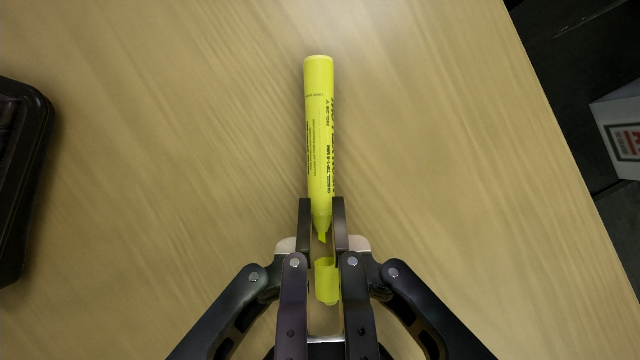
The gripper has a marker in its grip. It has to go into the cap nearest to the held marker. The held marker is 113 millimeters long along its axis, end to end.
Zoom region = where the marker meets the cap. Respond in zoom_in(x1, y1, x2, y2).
zoom_in(280, 190, 380, 290)
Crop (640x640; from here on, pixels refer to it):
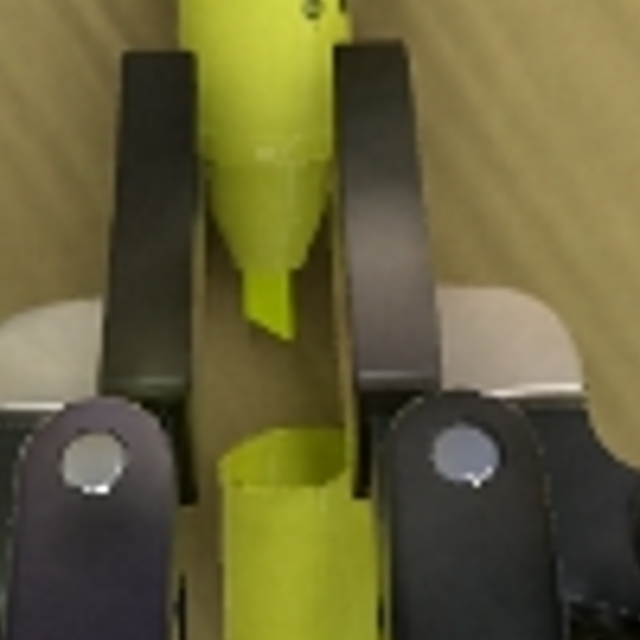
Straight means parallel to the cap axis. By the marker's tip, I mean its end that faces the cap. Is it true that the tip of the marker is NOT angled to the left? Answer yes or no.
no
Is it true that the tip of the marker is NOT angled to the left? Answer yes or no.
no
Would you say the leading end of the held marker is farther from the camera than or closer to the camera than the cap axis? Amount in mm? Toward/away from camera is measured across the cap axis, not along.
1.7 mm farther
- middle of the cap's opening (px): [292, 458]
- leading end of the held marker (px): [279, 336]
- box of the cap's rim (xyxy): [228, 430, 355, 489]
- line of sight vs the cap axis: 65°
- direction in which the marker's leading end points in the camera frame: [0.02, 0.99, 0.12]
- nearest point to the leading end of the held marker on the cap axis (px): [277, 343]
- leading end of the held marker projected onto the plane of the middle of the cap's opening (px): [294, 450]
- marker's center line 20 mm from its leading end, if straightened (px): [255, 145]
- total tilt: 6°
